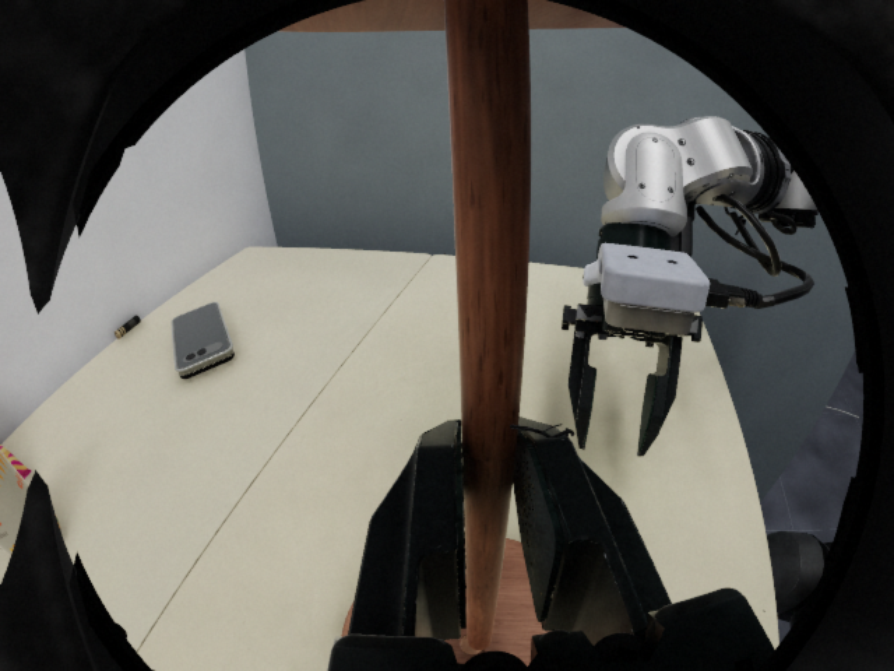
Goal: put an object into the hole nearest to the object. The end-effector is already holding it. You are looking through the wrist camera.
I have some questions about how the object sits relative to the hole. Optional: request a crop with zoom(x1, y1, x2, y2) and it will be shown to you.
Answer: zoom(410, 531, 550, 671)
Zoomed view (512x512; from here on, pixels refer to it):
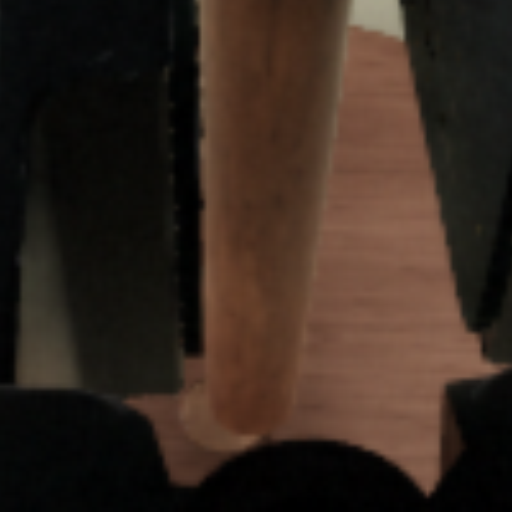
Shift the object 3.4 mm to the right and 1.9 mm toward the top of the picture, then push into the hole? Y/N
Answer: No. That move goes the wrong way. Tilt the object's top 3° toward the bottom of the picture, pivoting on its leading end. Shift the object 3.4 mm to the left and 1.9 mm toward the top of the picture. Then push it straight in.
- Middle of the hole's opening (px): (225, 411)
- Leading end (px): (251, 398)
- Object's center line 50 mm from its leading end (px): (260, 281)
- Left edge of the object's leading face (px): (207, 400)
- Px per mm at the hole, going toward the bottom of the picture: 6.1
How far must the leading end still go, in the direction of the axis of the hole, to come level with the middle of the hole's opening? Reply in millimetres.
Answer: Can't tell exactly when looking along the axis: about 10 to 35 mm. A side view would help.
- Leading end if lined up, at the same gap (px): (226, 387)
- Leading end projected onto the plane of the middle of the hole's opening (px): (249, 422)
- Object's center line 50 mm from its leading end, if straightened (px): (259, 299)
